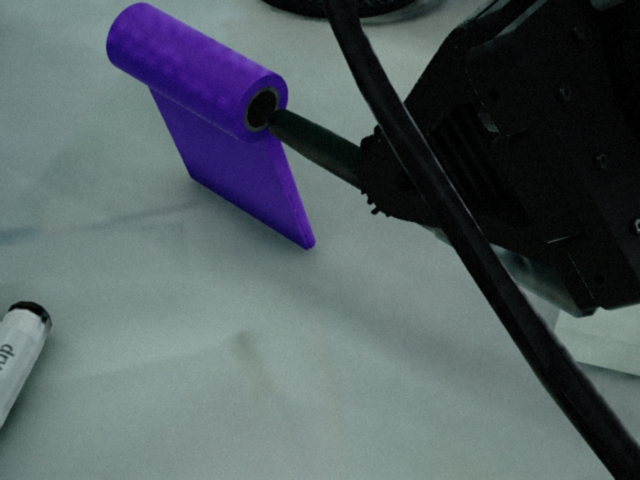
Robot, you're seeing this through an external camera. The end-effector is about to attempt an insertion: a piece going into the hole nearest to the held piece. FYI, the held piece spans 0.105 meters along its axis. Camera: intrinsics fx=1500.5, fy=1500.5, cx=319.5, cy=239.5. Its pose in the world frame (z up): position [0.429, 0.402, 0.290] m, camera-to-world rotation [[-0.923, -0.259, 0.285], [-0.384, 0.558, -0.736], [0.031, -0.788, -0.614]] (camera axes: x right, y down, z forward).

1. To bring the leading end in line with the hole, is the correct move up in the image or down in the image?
up
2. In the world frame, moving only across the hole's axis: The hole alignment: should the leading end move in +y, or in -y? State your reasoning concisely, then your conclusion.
Move down in the image ≈ -0.7 mm, along [0.25, 0.63, -0.73]
Move away from the camera ≈ -4.9 mm, along [-0.27, -0.68, -0.68]
y: -0.7 × 0.63 + -4.9 × -0.68 = 2.9 mm
Answer: +y
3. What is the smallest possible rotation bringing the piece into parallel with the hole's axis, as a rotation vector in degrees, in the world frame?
[3, 9, -10]
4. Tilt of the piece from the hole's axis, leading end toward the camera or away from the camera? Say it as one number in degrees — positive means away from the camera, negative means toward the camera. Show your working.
If it were straight, the piece would be seen about 54° from end-on
It's seen about 67° from end-on
Its rear end leans 67 - 54 = 13° away from the camera, so its leading end points toward the camera
Answer: -13
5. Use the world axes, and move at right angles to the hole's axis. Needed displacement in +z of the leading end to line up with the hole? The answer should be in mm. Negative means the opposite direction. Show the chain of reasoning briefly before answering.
Move down in the image ≈ -0.7 mm, along [0.25, 0.63, -0.73]
Move away from the camera ≈ -4.9 mm, along [-0.27, -0.68, -0.68]
z: -0.7 × -0.73 + -4.9 × -0.68 = 3.8 mm
Answer: +3.8
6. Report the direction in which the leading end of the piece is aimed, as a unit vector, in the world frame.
[0.97, -0.19, 0.16]
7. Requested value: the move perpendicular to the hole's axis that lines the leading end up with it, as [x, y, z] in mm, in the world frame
[1.1, 2.9, 3.9]
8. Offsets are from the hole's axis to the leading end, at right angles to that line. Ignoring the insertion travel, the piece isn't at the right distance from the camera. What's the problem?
It's too far from the camera.
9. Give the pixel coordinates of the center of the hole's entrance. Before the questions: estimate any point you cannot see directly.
(261, 109)
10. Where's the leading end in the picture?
(271, 117)
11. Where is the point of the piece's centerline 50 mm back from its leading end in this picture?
(420, 202)
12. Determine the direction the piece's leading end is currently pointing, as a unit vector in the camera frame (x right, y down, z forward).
[-0.82, -0.48, 0.32]
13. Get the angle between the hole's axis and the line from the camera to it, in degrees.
53°
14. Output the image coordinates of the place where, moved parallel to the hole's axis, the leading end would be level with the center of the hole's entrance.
(269, 116)
